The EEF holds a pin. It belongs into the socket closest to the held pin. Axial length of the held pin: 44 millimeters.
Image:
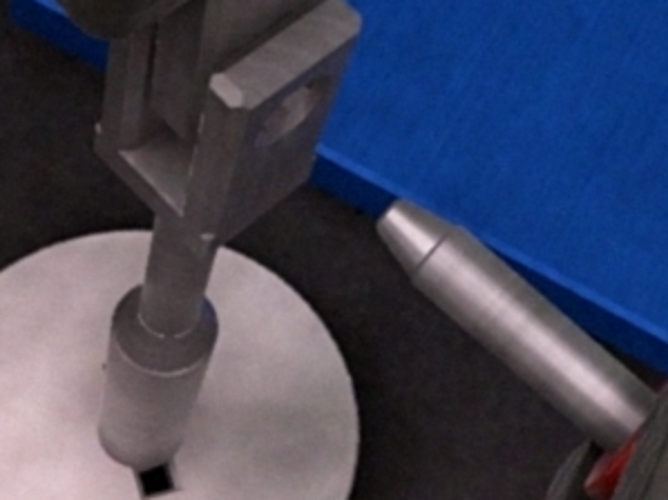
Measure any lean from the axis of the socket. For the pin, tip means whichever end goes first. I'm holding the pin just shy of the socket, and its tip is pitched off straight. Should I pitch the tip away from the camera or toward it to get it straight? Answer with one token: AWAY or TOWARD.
AWAY
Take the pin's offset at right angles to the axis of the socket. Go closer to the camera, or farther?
Farther.
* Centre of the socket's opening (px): (292, 110)
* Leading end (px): (387, 211)
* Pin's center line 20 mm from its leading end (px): (615, 409)
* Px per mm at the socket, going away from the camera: 3.7
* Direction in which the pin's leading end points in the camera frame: [-0.76, -0.65, 0.01]
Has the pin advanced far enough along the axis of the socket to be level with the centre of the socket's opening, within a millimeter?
No
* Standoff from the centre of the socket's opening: 11.2 mm
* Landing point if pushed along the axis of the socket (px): (271, 93)
